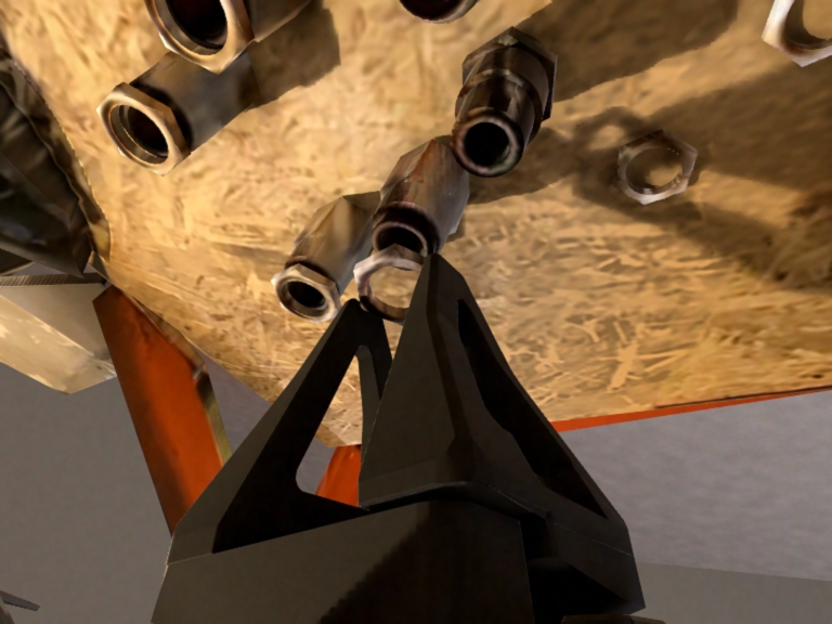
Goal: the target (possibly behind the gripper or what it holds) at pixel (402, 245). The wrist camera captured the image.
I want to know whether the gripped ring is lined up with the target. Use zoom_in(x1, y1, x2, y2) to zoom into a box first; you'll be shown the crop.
zoom_in(300, 170, 490, 360)
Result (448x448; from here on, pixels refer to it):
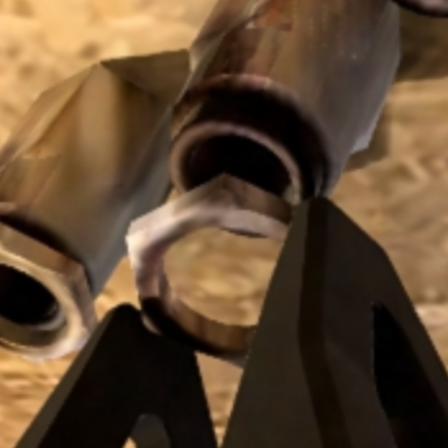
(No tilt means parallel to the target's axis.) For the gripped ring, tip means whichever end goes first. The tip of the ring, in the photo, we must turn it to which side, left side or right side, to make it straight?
right
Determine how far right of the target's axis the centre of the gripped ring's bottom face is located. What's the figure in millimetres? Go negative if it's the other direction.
4.6
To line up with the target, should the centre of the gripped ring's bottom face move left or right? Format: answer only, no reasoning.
Left
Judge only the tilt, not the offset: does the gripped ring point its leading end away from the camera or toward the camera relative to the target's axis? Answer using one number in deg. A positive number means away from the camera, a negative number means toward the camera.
8
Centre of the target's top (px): [240, 178]
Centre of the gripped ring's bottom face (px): [237, 269]
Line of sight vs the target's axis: 43 degrees
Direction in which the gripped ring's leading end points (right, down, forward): [0.11, -0.67, 0.74]
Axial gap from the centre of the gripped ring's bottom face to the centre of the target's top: 16.5 mm
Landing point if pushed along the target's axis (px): [273, 188]
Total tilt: 11 degrees
